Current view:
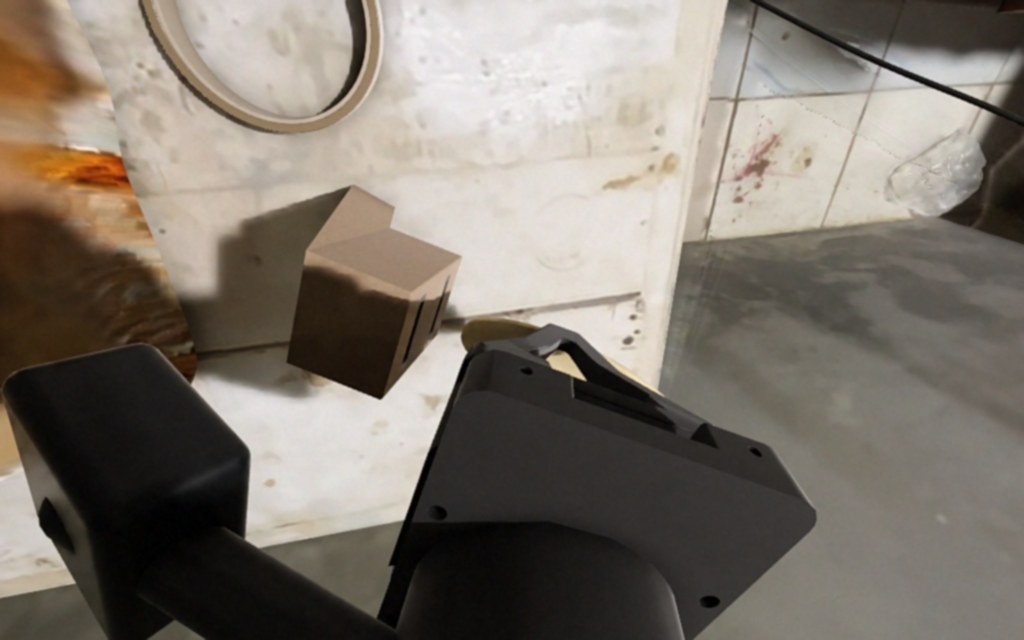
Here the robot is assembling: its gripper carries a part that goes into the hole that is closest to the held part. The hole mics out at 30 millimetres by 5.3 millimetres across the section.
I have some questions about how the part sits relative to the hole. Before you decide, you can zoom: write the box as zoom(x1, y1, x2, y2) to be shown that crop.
zoom(370, 250, 550, 430)
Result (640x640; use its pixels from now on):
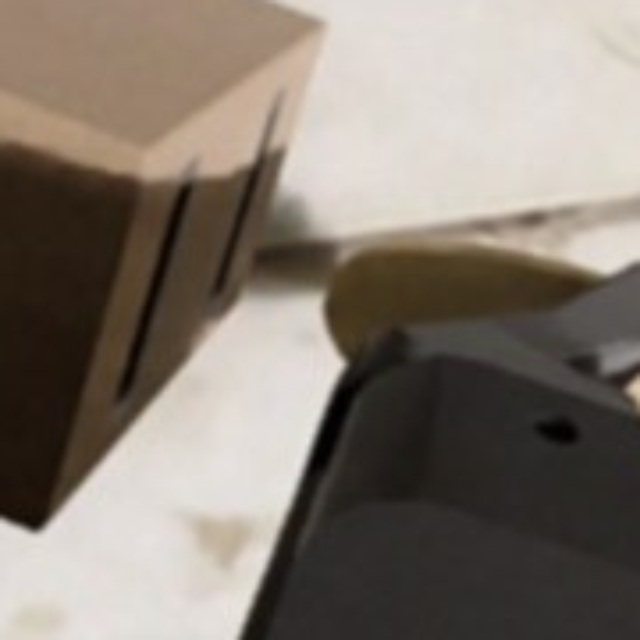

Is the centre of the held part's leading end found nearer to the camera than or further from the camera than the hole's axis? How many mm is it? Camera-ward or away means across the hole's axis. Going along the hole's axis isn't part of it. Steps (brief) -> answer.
Leading end at [330, 284], hole at [152, 295]
Gap along the axis ≈ 18.4 mm
Pushed straight in, it lands at [190, 229]
Its miss has a component of 9.5 px further from the camera
Scale that way ≈ 1.79 px/mm
Offset = 9.5 / 1.79 = 5.3 mm
Answer: Further, 5.3 mm

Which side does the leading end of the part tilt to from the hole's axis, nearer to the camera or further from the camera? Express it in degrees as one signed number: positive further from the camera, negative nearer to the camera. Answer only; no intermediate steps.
3
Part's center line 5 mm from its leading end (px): [368, 301]
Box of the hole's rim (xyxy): [112, 176, 194, 411]
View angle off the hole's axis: 78 degrees
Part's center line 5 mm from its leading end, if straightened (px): [368, 300]
